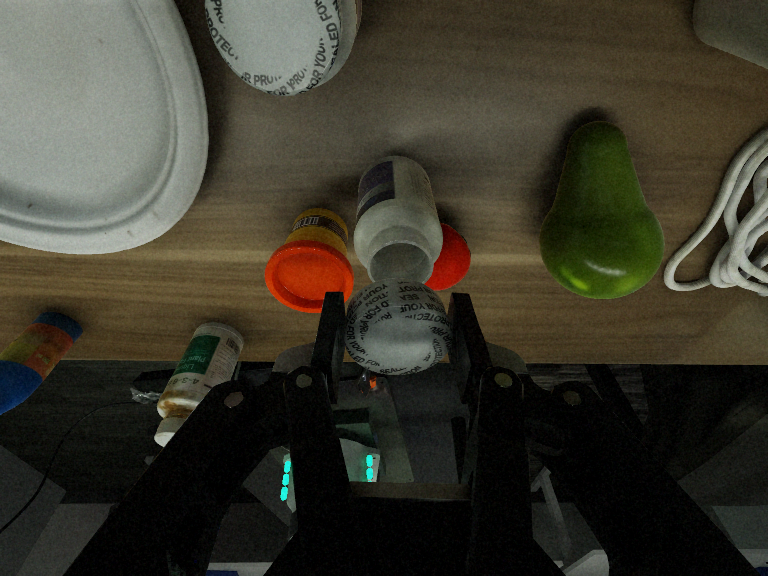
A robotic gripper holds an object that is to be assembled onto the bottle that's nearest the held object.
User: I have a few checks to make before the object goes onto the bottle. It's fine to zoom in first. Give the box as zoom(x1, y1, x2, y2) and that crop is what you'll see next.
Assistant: zoom(310, 210, 520, 420)
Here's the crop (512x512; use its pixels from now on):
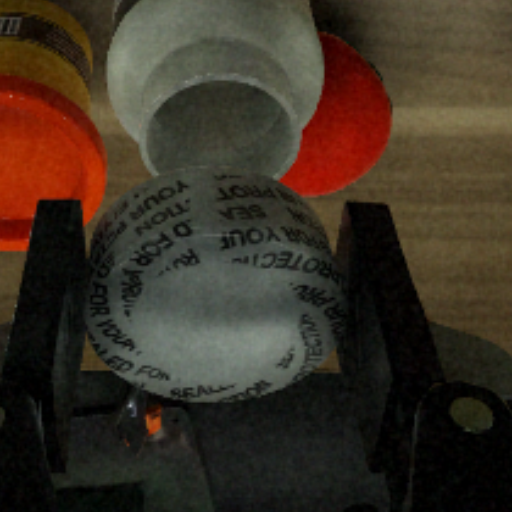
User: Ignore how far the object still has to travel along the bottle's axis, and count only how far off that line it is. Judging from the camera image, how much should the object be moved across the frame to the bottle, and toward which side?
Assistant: 3.5 mm toward the right
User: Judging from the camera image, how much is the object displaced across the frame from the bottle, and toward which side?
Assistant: 3.5 mm toward the left
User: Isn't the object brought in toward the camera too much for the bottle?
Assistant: Yes
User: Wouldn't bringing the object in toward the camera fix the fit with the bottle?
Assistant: No
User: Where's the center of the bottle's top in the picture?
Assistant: (219, 142)
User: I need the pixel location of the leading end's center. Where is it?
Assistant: (206, 250)
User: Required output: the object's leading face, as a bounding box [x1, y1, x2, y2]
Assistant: [90, 160, 321, 326]
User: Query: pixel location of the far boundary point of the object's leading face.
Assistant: (211, 326)
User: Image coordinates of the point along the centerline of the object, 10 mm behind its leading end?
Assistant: (209, 294)
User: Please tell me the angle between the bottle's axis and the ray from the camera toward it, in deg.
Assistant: 38.0
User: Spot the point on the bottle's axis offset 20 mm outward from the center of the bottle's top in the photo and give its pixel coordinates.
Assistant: (224, 212)
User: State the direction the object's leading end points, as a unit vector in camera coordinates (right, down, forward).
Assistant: [-0.03, -0.64, 0.76]
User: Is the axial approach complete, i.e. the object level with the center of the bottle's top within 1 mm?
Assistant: no
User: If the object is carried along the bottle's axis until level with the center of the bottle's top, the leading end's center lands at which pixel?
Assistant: (201, 135)
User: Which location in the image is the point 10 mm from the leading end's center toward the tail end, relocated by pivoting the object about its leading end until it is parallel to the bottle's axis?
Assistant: (208, 295)
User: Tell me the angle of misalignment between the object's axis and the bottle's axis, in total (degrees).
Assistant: 1.5
